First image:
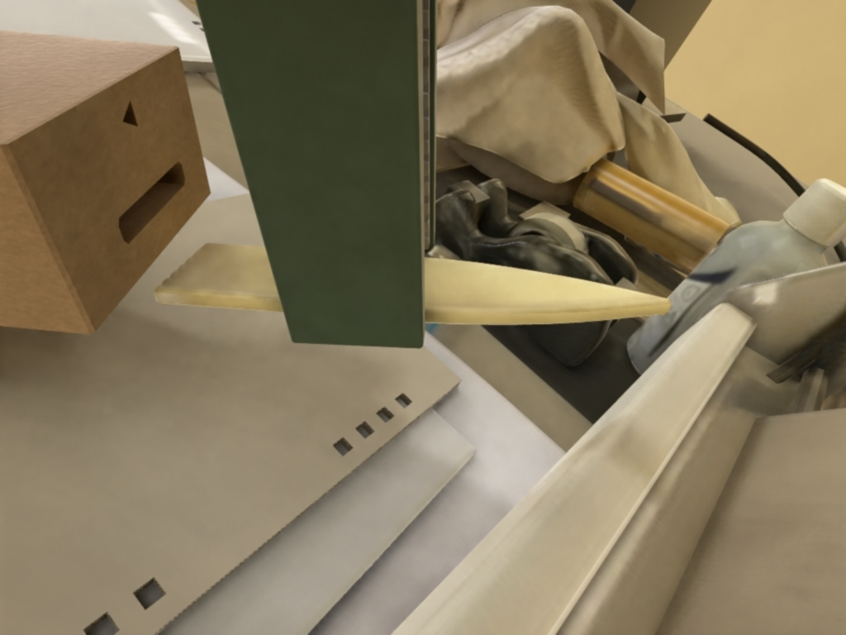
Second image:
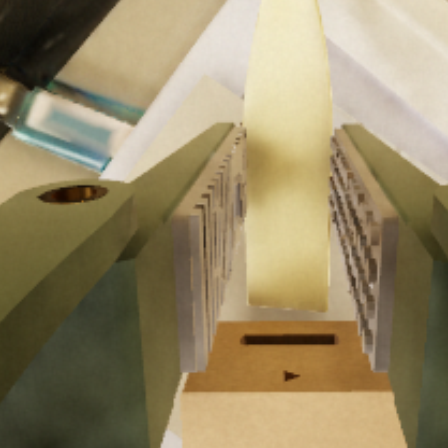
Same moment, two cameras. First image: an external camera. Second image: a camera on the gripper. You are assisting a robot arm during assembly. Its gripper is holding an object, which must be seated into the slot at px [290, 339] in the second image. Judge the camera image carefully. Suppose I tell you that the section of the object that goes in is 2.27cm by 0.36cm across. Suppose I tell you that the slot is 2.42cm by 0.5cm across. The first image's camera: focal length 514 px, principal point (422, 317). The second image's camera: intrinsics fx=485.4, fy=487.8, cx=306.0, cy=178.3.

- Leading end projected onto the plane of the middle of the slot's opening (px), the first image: (178, 270)
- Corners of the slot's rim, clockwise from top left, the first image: (116, 220), (180, 159), (186, 183), (125, 246)
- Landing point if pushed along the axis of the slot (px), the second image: (287, 309)
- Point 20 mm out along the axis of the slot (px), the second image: (290, 261)
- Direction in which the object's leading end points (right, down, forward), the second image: [-0.01, 0.98, 0.22]
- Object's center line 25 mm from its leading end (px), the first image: (301, 279)
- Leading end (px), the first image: (181, 270)

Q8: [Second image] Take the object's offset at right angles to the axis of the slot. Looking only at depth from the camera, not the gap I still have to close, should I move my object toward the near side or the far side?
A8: Toward the near side.

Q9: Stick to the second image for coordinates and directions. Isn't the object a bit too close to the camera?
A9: No
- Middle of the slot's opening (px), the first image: (155, 199)
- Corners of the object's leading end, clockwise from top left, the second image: (249, 301), (328, 307), (327, 314), (246, 307)

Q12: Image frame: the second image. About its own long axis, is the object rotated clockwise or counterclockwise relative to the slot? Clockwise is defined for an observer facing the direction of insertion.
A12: Clockwise

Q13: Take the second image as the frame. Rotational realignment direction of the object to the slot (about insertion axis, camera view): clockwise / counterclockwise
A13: counterclockwise

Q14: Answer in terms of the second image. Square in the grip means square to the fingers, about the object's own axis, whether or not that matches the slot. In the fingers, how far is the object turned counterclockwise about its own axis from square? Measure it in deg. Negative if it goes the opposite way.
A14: -10
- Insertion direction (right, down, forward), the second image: [-0.01, 0.98, 0.19]

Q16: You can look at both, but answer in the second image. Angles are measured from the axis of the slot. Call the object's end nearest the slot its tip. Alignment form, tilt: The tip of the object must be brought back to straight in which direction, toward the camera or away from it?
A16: The tip must be brought back 2° toward the camera.

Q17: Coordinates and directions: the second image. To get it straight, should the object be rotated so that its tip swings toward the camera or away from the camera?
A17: Toward the camera
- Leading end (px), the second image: (287, 307)
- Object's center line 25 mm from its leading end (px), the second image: (288, 221)
